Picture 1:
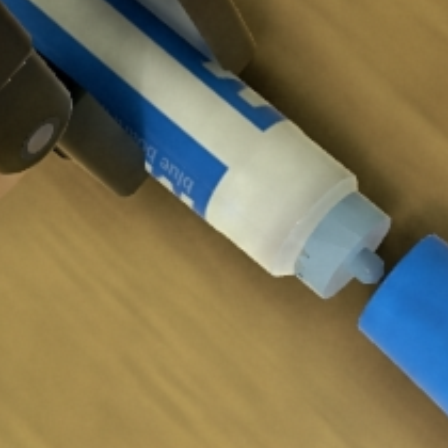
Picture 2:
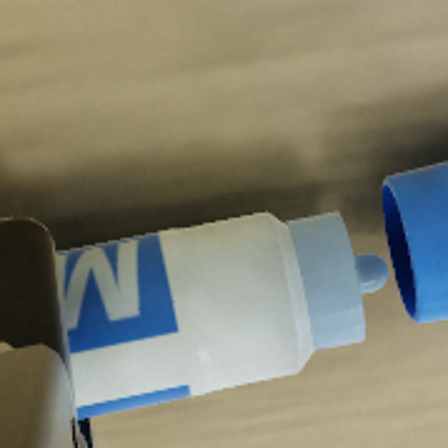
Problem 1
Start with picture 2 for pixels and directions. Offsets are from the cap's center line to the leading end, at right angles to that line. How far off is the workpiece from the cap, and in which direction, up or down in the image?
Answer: 1.5 mm down
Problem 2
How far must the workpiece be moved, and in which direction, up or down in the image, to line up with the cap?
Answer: 1.5 mm up
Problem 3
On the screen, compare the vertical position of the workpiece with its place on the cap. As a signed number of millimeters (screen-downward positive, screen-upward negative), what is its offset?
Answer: +1.5 mm
